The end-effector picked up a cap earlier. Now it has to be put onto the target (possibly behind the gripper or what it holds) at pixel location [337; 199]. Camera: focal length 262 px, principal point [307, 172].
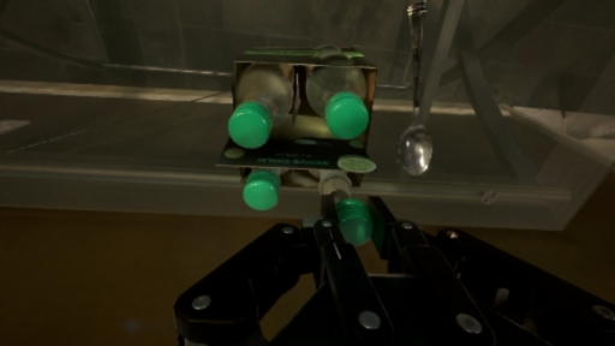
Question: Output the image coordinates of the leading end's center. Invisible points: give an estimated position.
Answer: [348, 213]

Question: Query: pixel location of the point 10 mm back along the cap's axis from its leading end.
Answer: [350, 224]

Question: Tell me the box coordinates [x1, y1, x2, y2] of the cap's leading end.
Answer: [328, 198, 368, 227]

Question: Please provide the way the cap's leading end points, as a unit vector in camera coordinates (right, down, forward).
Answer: [-0.01, -0.55, 0.83]

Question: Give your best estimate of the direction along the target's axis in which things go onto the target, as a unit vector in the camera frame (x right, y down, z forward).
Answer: [-0.02, -0.54, 0.84]

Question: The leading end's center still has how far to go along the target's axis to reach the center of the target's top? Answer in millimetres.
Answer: 22 mm

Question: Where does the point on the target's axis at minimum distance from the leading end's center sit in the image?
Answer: [341, 220]

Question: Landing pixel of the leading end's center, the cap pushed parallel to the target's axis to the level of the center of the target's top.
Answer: [344, 193]

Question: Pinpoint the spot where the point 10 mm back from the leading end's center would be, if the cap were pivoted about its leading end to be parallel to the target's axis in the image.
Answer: [351, 224]

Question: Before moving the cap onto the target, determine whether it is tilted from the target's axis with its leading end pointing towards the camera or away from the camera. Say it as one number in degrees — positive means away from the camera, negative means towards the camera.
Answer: -1

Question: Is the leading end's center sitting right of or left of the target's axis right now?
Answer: Right

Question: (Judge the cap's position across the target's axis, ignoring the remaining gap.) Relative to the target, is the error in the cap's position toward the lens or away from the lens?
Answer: Toward the lens
